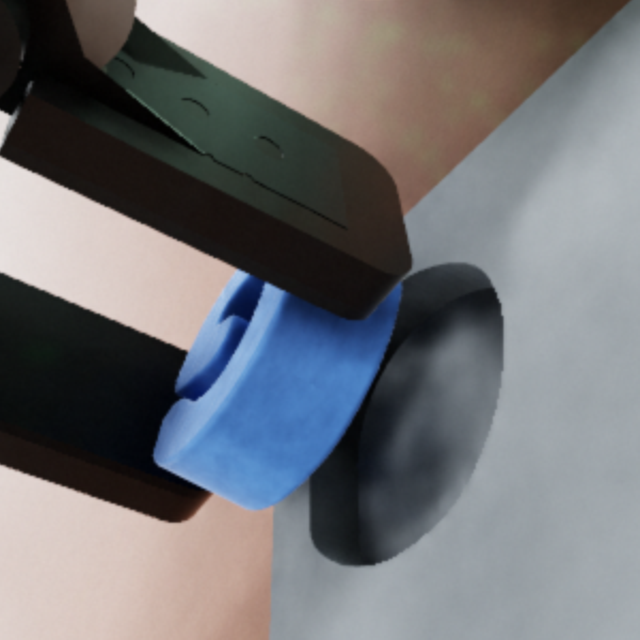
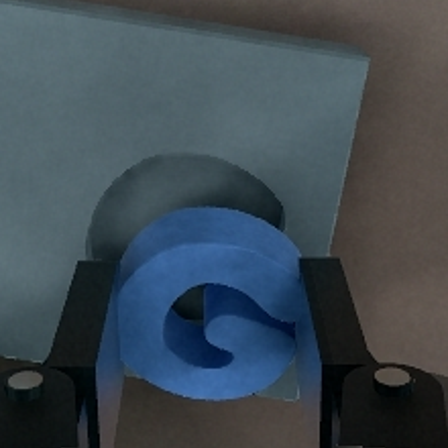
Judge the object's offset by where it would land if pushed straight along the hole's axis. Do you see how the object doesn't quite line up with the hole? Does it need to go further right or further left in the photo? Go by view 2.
It needs to go further left.
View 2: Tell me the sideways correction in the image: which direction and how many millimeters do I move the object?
Left, 4.2 mm
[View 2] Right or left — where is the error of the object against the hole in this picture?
Right
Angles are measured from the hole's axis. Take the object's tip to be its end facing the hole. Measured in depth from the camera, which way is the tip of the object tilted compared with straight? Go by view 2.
Toward the camera
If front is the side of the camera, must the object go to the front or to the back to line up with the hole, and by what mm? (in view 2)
To the front, 4.2 mm.
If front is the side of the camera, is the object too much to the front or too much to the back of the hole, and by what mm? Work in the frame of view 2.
Too much to the back, 4.2 mm.
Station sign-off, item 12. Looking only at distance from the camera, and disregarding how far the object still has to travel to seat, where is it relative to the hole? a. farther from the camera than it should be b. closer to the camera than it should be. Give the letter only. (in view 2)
a
